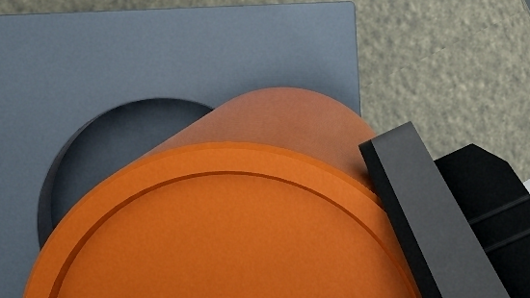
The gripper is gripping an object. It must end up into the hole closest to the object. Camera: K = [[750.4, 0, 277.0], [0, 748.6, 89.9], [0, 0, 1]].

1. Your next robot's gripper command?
Tilt the object's rear end 13.6° right and 4.2° up in the image, pivoting on its leading end. Move the object 25.6 mm left and 4.6 mm down in the image. Then slide it straight in.
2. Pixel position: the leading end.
(283, 198)
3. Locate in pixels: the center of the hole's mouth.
(162, 218)
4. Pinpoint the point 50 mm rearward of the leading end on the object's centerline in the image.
(260, 273)
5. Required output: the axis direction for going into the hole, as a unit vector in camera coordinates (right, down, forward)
[-0.16, 0.00, 0.99]
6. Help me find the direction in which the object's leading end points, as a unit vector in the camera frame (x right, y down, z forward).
[0.08, -0.08, 0.99]
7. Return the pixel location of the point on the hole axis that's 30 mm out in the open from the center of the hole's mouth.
(163, 247)
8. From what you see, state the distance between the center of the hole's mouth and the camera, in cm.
16.7 cm
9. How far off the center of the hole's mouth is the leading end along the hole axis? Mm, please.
Unclear when looking along the axis: probably 0 to 16 mm. A look from the side would settle it.
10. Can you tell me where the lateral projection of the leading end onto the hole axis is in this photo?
(162, 223)
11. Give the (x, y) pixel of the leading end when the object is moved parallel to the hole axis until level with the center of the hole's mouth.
(278, 194)
